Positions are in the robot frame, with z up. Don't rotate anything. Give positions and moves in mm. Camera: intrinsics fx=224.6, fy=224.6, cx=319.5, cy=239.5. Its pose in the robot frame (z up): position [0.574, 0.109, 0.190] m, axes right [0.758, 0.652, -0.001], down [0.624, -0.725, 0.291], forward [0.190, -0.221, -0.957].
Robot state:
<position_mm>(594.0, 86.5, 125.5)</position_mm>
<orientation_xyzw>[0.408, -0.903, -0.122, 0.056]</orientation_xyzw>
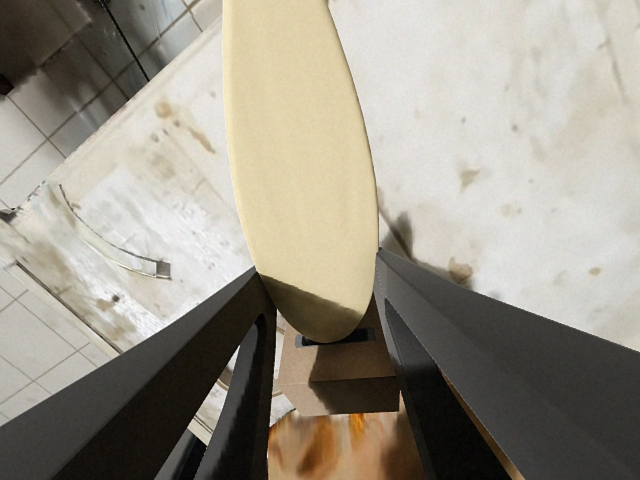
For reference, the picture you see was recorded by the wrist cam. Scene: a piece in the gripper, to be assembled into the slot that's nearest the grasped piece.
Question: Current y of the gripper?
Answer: 86.5 mm
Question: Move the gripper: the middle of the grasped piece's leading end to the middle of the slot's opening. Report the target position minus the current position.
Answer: (3.7, -2.5, -5.4)
